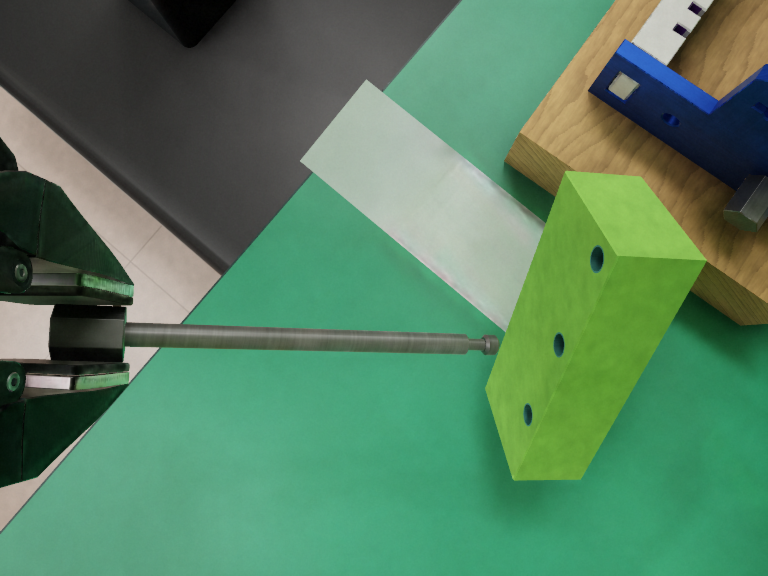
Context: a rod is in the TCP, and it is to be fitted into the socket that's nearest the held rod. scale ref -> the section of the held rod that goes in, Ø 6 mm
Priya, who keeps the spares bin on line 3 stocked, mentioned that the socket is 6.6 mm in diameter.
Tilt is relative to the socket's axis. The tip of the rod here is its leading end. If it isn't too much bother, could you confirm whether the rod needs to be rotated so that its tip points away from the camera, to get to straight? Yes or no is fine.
No
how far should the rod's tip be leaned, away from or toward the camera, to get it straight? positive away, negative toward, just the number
-8°
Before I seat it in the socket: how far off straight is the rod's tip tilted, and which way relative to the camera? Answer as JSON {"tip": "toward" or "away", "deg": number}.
{"tip": "away", "deg": 8}
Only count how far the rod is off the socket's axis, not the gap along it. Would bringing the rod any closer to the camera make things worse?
No
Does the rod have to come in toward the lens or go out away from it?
in
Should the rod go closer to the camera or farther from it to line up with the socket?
Closer
